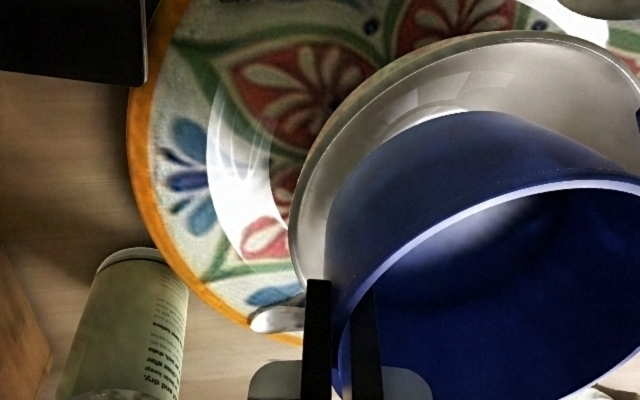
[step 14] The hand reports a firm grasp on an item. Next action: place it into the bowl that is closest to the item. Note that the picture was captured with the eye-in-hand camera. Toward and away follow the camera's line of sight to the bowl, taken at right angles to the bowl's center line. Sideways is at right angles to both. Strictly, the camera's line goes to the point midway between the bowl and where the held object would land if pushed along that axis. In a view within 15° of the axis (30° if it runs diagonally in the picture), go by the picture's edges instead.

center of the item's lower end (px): (446, 223)
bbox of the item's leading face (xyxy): [325, 109, 567, 306]
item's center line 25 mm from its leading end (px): (473, 270)
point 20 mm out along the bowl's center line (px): (494, 256)
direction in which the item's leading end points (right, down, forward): [-0.14, -0.59, 0.80]
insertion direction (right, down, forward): [-0.16, -0.57, 0.80]
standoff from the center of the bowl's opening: 3 mm
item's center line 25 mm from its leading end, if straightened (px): (475, 269)
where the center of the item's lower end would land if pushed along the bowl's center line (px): (444, 218)
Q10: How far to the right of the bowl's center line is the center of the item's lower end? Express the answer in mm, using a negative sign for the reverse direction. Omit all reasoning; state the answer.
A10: -8
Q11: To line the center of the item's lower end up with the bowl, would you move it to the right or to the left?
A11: right
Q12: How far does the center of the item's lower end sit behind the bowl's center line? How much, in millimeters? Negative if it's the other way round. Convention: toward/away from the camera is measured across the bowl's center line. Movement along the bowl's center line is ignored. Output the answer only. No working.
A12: -9
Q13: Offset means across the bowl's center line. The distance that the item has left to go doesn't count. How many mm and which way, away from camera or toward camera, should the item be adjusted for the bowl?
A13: 9 mm away from the camera.
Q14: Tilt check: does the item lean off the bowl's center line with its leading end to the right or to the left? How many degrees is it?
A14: 1° right
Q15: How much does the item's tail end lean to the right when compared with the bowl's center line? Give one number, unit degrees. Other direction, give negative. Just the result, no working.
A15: -1
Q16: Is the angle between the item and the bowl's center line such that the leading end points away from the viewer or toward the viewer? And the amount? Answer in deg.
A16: 0°
